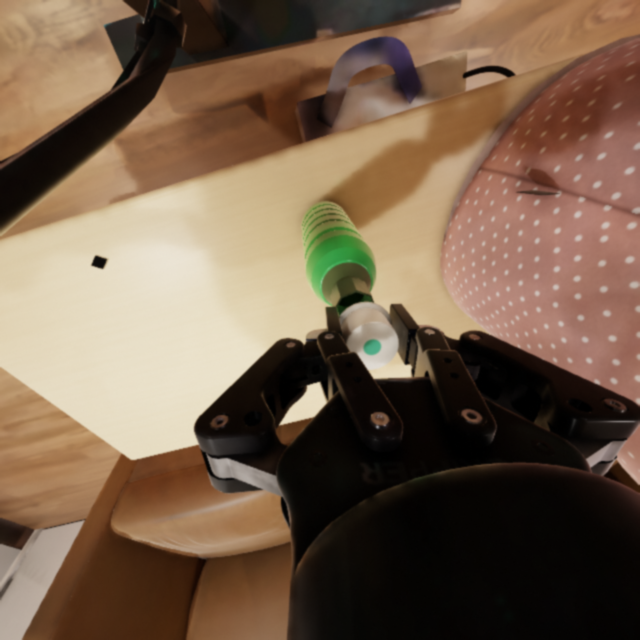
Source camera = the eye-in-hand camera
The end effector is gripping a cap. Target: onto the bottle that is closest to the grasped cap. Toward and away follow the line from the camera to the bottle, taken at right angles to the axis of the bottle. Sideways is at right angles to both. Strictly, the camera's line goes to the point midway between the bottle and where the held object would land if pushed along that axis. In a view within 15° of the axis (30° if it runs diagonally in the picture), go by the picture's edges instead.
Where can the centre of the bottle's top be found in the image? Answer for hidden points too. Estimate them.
[354, 309]

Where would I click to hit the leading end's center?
[363, 328]

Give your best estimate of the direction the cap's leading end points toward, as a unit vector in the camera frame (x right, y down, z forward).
[-0.07, -0.41, 0.91]

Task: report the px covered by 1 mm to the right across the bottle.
1.5

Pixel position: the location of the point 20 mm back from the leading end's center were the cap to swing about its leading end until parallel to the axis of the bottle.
[371, 349]

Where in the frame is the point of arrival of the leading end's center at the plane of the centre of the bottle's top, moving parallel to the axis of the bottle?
[356, 311]

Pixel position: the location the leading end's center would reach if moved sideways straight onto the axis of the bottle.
[360, 326]

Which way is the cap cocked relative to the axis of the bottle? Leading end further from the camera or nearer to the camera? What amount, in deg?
further, 11 degrees

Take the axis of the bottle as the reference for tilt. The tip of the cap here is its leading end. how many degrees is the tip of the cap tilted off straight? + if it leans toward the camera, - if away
-11°

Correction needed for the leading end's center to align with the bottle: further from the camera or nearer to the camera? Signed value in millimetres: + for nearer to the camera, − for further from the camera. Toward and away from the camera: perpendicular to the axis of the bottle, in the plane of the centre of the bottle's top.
2.4
